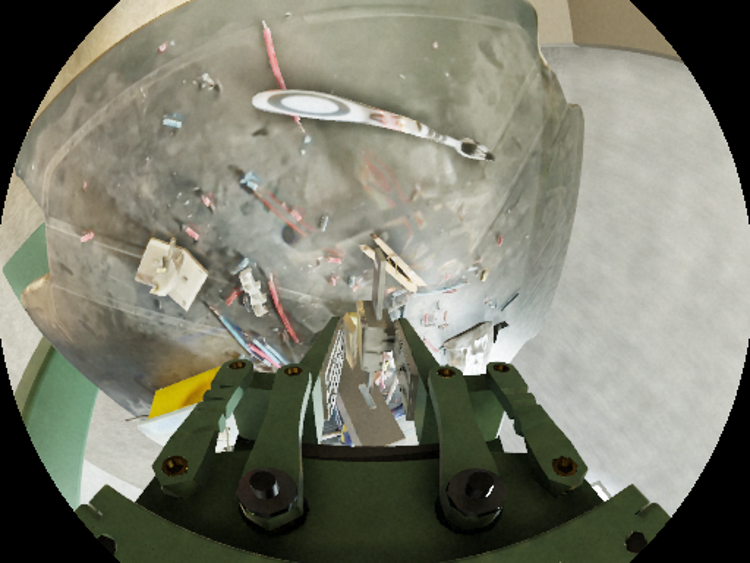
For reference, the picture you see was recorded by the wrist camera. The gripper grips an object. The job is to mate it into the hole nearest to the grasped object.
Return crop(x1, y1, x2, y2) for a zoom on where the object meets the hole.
crop(290, 280, 450, 440)
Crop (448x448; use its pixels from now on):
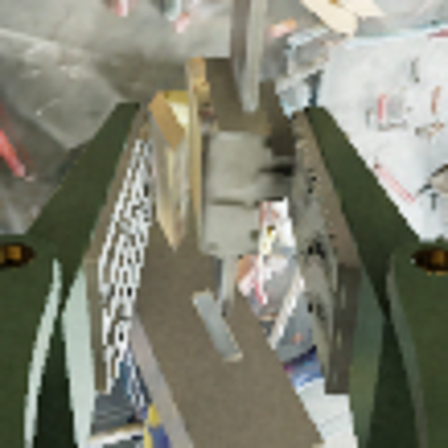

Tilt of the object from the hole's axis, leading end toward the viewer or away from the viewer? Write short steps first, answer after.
If it were straight, the object would be seen about 35° from end-on
It's seen about 41° from end-on
Its back end leans 41 - 35 = 6° away from the viewer, so its leading end points toward the viewer
So: toward

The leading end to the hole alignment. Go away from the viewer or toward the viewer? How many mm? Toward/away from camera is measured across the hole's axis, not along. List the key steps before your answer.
Leading end at (220, 290), hole at (216, 325)
Gap along the axis ≈ 22.8 mm
Pushed straight in, it lands at (217, 335)
Its miss has a component of 10.3 px toward the viewer
Scale that way ≈ 2.93 px/mm
Offset = 10.3 / 2.93 = 3.5 mm
So: away, 3.5 mm

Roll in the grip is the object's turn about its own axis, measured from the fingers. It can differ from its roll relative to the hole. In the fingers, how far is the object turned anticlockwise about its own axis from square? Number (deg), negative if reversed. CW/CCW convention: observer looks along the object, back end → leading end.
9

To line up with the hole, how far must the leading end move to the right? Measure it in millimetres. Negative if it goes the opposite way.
-0.4

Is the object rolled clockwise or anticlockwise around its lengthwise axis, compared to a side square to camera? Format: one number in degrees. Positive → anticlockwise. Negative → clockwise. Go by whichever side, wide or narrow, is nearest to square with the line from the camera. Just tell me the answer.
12
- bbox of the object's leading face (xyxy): [210, 264, 231, 319]
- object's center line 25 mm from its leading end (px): (225, 222)
